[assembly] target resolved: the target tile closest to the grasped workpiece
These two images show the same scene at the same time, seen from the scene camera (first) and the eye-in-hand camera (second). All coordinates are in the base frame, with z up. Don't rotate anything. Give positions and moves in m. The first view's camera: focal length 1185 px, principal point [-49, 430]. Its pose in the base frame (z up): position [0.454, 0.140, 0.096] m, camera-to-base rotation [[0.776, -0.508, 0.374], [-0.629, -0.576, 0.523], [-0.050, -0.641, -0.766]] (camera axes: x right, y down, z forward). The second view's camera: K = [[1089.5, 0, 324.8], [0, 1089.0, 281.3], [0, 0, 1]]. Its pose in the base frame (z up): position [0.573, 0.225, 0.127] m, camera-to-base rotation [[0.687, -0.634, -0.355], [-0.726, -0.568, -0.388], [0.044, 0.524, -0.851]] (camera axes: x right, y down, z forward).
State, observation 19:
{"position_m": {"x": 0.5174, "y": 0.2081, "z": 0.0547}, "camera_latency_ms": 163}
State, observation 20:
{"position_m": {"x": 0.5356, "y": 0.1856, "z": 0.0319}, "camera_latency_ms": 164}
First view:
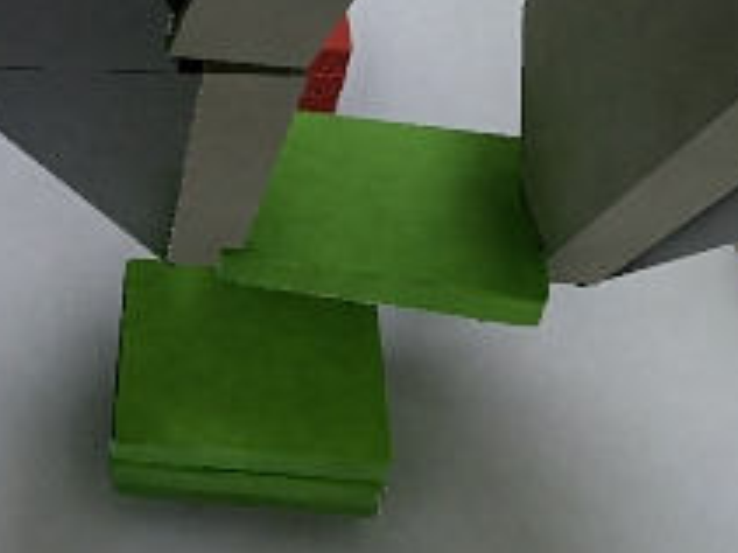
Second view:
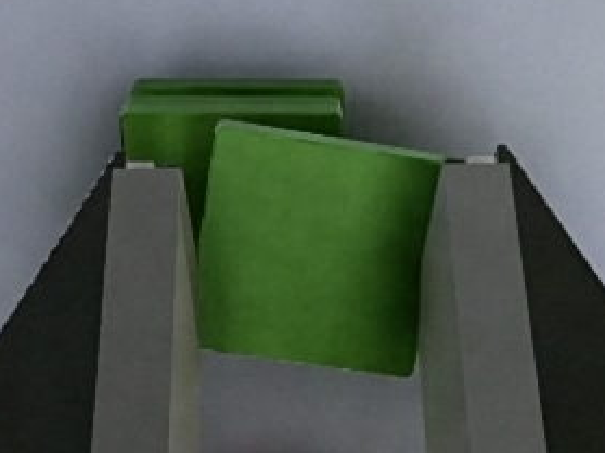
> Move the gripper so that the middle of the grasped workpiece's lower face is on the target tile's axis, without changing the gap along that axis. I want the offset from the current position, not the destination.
{"x": -0.0088, "y": 0.0050, "z": 0.0000}
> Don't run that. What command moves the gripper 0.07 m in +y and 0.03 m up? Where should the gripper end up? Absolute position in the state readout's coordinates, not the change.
{"x": 0.5356, "y": 0.2556, "z": 0.0619}
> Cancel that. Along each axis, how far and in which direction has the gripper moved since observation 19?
{"x": 0.0182, "y": -0.0225, "z": -0.0228}
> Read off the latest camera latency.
164 ms
